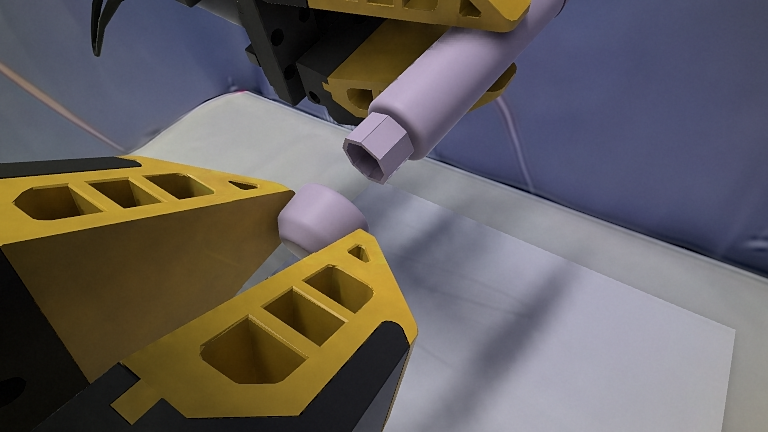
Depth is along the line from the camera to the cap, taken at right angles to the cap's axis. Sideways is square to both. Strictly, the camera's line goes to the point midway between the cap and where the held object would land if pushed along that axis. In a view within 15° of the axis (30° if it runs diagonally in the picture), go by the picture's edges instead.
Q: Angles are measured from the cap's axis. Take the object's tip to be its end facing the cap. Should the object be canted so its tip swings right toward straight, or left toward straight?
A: Right
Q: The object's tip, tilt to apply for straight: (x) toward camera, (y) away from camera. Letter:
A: x
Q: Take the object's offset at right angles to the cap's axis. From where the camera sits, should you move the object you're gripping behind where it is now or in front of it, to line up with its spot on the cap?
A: Behind
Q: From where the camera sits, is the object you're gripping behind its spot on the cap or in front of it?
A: In front
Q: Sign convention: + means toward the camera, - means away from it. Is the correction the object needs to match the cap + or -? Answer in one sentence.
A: The correction is -.
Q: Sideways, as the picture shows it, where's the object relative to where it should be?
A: Too far left
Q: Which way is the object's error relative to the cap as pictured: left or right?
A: Left
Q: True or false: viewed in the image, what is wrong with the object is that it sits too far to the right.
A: False
